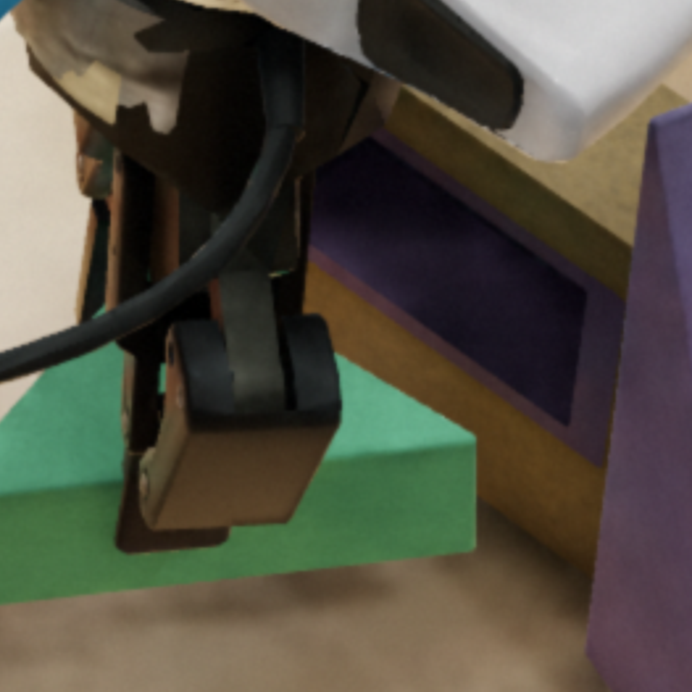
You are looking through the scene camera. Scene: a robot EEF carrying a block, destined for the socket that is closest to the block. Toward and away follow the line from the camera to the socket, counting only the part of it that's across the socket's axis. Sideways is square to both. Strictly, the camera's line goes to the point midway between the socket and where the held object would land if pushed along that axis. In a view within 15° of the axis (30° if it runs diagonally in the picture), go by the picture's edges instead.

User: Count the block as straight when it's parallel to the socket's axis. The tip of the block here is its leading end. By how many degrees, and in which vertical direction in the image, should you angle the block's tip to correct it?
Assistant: 9° down

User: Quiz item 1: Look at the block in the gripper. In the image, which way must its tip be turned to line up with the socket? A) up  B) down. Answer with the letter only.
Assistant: B
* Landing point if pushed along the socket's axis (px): (444, 293)
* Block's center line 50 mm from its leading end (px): (158, 577)

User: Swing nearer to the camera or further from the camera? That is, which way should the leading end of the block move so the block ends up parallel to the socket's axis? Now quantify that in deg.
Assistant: Further, 4 degrees
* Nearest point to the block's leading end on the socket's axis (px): (298, 352)

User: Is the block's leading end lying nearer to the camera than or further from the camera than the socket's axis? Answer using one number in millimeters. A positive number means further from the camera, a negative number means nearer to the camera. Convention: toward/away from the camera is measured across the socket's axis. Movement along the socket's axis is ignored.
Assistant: +4.0

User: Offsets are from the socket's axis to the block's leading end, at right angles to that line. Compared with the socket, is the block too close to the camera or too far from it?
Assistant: Too far
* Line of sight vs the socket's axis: 58 degrees
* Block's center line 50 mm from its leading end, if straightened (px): (136, 541)

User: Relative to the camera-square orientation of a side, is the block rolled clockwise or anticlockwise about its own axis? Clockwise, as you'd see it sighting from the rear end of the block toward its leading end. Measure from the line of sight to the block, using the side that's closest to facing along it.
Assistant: Anticlockwise

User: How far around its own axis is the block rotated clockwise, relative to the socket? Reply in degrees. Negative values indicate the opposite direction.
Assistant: 0
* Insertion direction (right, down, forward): [0.70, -0.54, 0.47]

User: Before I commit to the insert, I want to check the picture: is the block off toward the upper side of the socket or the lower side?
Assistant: It's off toward the lower side in the picture.
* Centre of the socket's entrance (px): (425, 251)
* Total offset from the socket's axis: 9.4 mm
